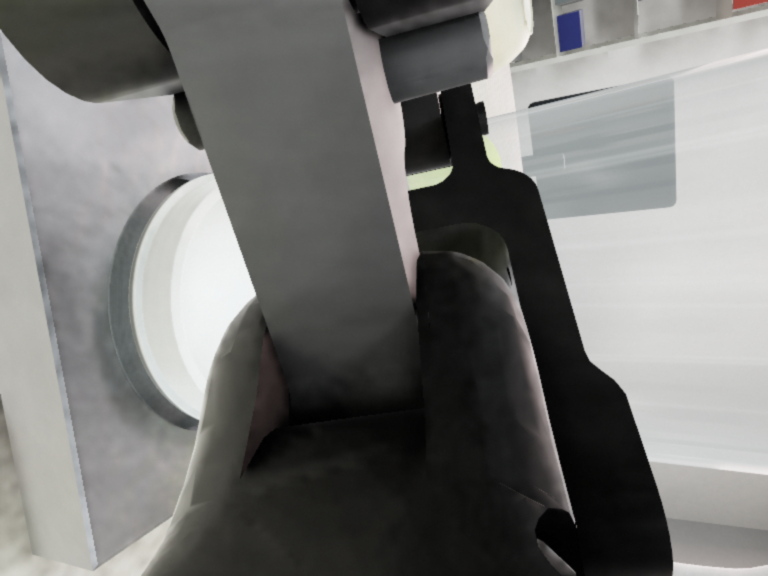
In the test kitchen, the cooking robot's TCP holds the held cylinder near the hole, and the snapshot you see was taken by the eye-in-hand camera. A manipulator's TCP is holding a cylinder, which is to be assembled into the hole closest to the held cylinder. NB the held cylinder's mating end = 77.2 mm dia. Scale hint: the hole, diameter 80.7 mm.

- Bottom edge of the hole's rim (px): (228, 427)
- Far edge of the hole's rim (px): (296, 297)
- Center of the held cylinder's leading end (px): (239, 298)
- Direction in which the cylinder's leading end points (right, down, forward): [-0.87, 0.03, 0.49]
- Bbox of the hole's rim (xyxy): [107, 172, 296, 430]
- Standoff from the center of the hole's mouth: 6.4 mm
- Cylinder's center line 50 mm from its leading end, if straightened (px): (382, 290)
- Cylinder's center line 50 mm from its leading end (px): (377, 294)
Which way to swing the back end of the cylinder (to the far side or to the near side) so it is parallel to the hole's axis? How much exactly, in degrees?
Far side, 4°
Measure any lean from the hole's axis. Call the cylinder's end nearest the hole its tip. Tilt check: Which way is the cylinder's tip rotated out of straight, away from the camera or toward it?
The tip is rotated 4° away from the camera.
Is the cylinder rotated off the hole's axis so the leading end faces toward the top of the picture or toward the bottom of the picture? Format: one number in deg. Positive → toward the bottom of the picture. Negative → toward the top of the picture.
-1
